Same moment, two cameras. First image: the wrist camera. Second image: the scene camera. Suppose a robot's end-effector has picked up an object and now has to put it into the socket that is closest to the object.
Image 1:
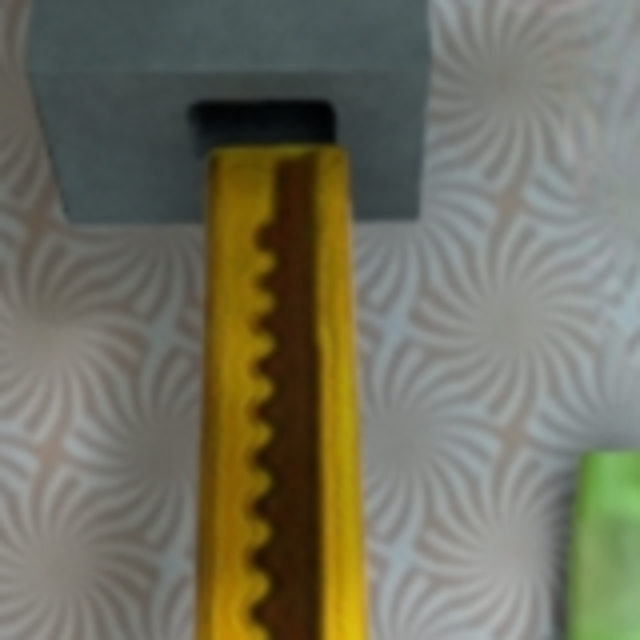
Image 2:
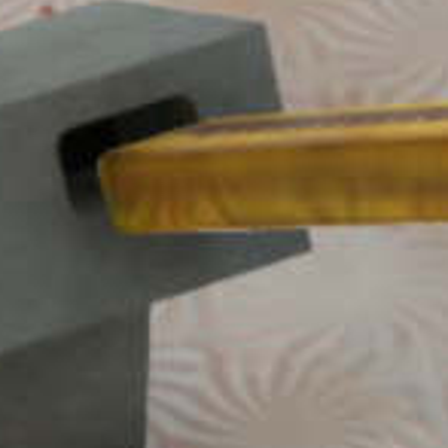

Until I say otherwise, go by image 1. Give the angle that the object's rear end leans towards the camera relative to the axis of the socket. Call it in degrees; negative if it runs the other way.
+7
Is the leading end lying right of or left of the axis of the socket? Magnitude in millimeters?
right, 1.6 mm
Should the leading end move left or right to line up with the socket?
left
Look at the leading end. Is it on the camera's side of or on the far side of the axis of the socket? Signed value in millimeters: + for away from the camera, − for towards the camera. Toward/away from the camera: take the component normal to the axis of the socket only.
+2.0
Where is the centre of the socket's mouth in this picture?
x=262, y=132
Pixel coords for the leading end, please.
x=278, y=170
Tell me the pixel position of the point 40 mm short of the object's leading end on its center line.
x=280, y=500
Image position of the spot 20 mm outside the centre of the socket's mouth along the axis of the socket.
x=261, y=299
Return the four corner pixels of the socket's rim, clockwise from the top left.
x=184, y=101, x=335, y=99, x=335, y=160, x=192, y=162
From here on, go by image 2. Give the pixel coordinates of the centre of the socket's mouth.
x=132, y=155
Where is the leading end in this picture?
x=165, y=176
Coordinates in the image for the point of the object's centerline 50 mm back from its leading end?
x=415, y=163
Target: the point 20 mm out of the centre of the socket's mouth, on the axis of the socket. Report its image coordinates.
x=229, y=177
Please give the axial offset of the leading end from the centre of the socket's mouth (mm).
3.0 mm
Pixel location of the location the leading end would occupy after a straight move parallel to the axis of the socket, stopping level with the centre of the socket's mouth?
x=151, y=173
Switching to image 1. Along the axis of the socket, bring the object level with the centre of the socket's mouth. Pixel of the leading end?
x=278, y=146
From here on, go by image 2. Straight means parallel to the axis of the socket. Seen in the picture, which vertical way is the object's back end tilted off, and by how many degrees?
Up, 7°
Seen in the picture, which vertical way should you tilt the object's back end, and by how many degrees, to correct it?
Down, 7°
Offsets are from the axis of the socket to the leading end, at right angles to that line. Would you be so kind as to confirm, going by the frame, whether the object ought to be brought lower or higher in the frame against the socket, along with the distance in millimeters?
Higher, 1.2 mm
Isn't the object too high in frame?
No
